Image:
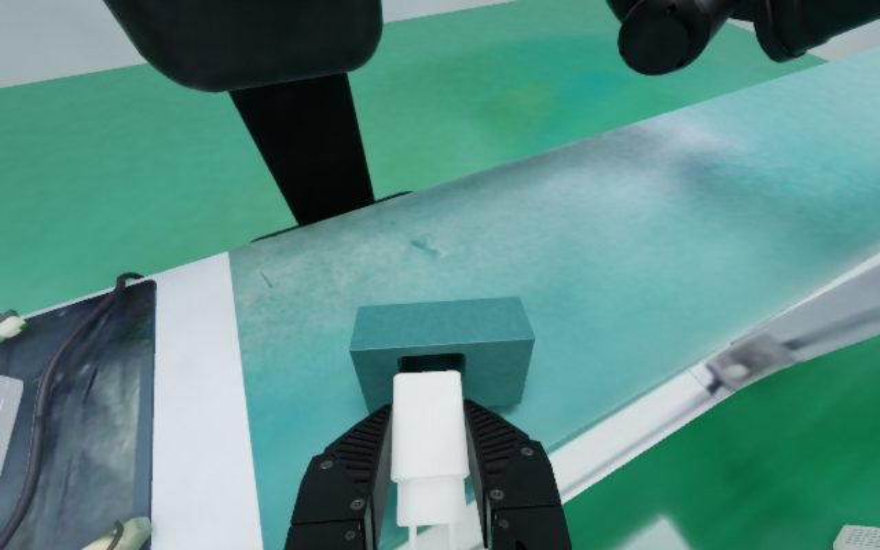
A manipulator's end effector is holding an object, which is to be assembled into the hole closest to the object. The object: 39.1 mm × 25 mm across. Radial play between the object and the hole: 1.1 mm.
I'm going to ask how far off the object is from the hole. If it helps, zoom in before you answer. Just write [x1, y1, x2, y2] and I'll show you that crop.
[270, 240, 580, 550]
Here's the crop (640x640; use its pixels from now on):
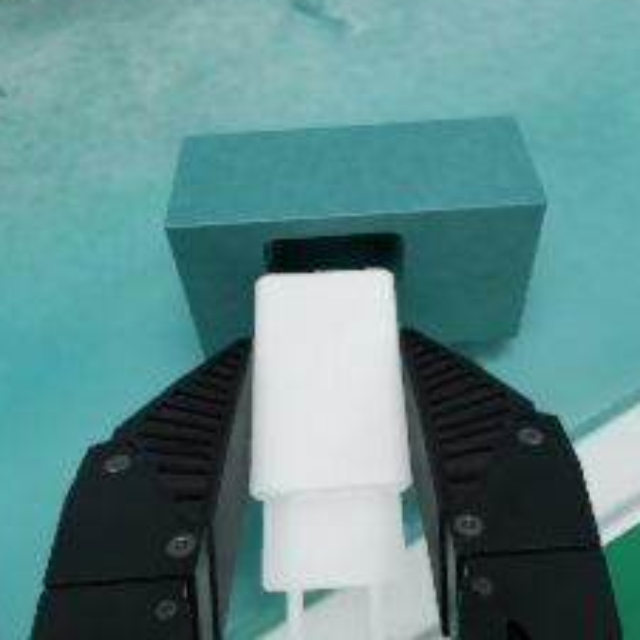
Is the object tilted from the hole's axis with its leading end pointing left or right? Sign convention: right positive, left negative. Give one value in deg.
0
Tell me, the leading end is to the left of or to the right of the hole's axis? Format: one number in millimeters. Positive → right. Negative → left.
-3.2
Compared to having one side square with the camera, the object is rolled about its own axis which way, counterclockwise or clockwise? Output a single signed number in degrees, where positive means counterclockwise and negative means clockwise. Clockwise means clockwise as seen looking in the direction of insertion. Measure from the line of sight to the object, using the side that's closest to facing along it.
1
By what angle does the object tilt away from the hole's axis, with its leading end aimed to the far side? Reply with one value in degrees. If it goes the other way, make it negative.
-18
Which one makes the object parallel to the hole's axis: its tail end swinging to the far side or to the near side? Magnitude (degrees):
Near side, 18°
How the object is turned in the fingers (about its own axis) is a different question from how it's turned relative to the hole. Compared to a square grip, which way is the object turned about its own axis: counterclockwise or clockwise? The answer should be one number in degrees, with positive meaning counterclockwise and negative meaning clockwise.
0
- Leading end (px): [325, 284]
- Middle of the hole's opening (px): [335, 265]
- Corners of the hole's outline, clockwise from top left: [260, 240], [404, 230], [403, 288], [270, 297]
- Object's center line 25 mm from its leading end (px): [328, 375]
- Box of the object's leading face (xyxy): [254, 266, 393, 300]
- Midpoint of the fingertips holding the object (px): [328, 379]
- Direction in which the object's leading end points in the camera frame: [-0.06, -0.81, 0.58]
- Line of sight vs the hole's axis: 53°
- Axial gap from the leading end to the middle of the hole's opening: 4.3 mm
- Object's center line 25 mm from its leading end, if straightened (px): [327, 365]
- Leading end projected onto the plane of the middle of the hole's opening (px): [324, 271]
